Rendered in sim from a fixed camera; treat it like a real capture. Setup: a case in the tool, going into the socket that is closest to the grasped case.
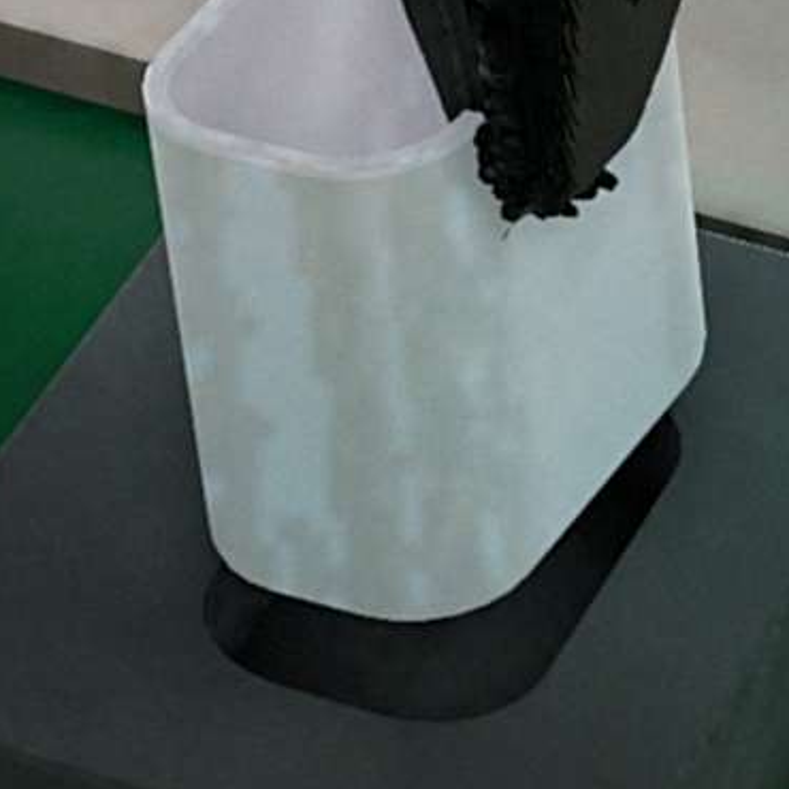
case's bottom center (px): [461, 441]
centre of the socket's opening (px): [445, 524]
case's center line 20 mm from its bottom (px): [434, 231]
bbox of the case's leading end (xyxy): [214, 268, 702, 625]
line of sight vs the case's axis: 53 degrees
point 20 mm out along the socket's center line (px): [453, 319]
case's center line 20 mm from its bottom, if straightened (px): [469, 235]
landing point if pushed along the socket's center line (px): [460, 477]

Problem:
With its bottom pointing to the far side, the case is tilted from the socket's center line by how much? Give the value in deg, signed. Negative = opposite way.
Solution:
-2

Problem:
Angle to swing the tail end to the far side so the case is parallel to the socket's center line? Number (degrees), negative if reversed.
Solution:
-2

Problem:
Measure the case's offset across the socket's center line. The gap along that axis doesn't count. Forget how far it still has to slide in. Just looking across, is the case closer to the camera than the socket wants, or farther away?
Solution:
farther away

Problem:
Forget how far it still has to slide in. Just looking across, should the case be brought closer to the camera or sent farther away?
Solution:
closer

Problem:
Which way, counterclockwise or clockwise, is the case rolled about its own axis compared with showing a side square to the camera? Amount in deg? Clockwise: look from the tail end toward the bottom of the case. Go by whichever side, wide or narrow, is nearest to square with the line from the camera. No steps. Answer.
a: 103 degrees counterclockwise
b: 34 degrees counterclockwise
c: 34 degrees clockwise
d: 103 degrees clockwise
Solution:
c

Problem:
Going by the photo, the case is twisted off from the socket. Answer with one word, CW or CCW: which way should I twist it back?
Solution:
CCW

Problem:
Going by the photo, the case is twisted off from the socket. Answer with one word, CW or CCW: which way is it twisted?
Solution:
CW

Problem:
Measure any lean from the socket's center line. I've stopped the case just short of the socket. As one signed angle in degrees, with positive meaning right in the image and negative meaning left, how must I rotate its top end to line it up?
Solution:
8°

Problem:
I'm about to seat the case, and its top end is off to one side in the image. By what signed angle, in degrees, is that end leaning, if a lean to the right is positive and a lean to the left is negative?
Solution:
-8°

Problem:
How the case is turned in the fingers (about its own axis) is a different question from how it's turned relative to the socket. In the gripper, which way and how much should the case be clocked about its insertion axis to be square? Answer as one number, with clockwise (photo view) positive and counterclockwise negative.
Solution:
-7°

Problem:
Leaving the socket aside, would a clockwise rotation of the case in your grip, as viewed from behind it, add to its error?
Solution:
Yes
